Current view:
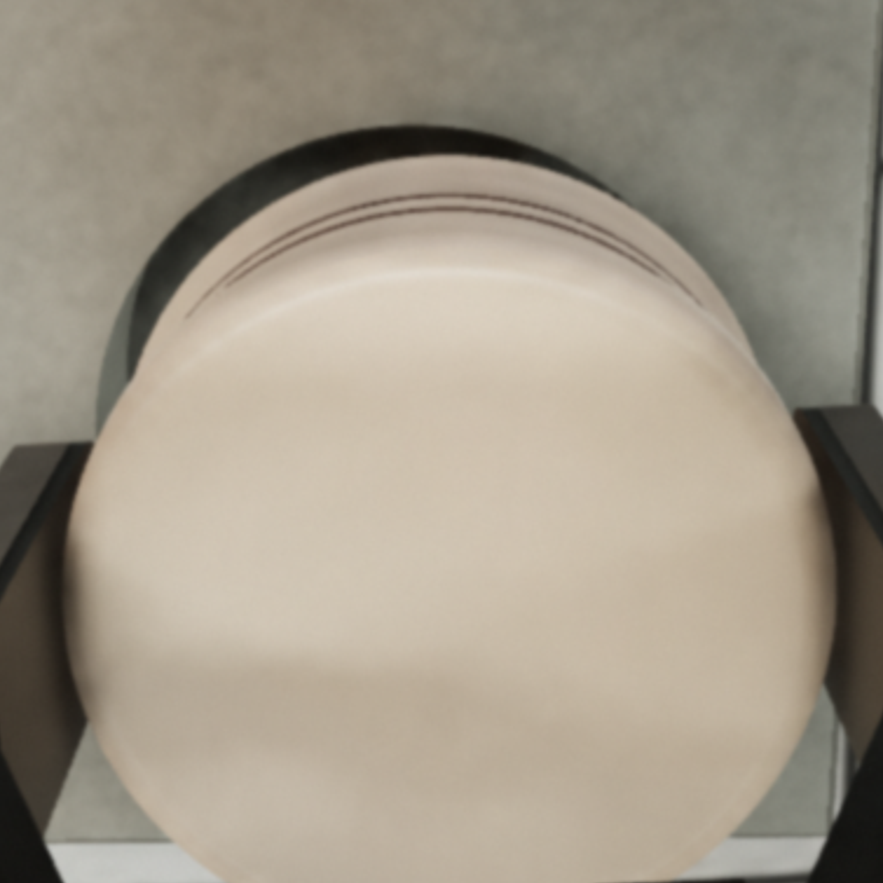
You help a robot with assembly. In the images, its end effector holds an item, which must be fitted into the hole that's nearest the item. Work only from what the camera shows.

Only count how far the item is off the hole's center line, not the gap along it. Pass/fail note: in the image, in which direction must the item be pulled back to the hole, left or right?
Left
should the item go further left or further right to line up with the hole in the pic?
further left
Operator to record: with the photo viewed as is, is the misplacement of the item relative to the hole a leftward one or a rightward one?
Rightward
